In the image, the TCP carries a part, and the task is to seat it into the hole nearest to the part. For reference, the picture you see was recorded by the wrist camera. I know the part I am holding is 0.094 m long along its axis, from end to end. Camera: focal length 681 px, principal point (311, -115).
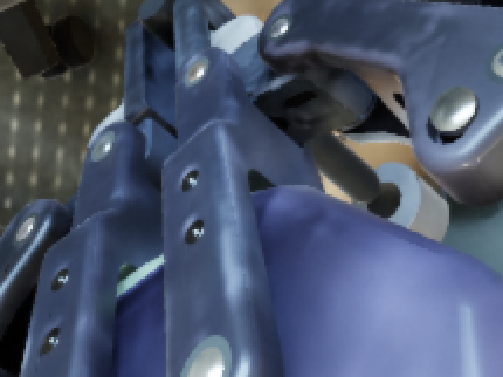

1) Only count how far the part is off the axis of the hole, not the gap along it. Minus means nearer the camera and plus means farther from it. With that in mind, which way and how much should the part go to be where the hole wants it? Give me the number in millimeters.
-2.6 mm
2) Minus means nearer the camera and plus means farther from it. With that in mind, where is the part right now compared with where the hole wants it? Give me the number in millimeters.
+2.6 mm
